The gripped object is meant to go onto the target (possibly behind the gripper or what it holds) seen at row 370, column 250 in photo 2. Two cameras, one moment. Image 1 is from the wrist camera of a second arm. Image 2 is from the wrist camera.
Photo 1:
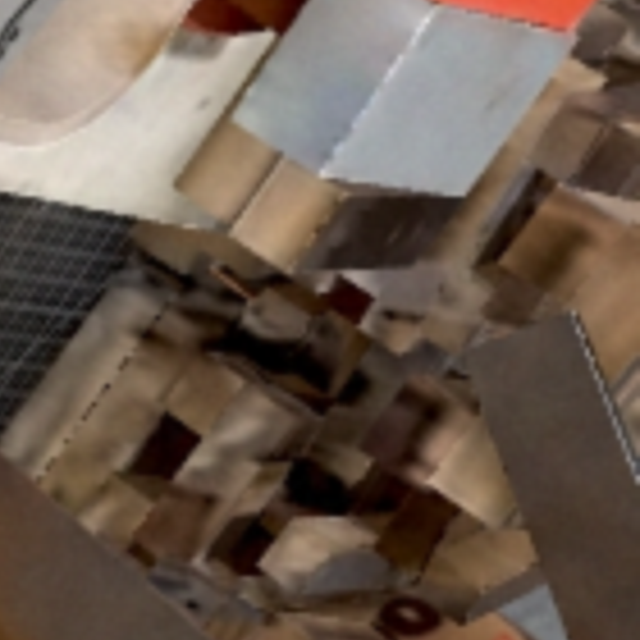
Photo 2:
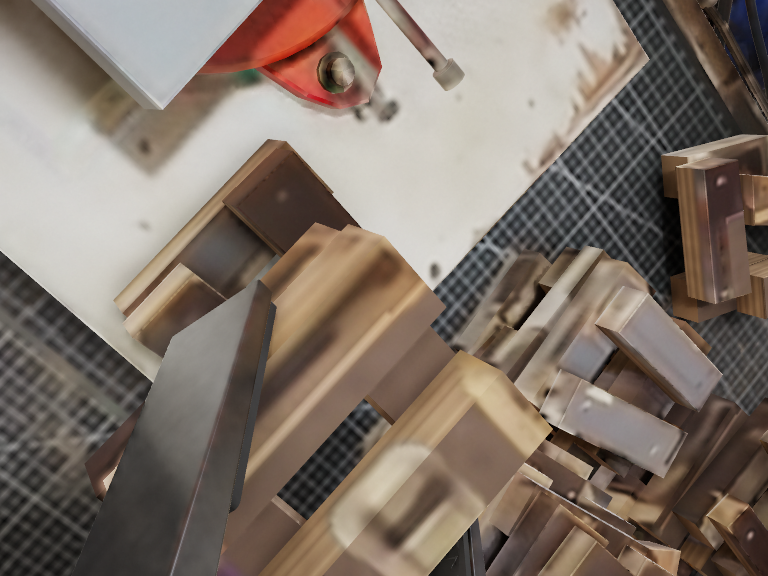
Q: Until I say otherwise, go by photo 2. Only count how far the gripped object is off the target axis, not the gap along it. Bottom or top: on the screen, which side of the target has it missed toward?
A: bottom
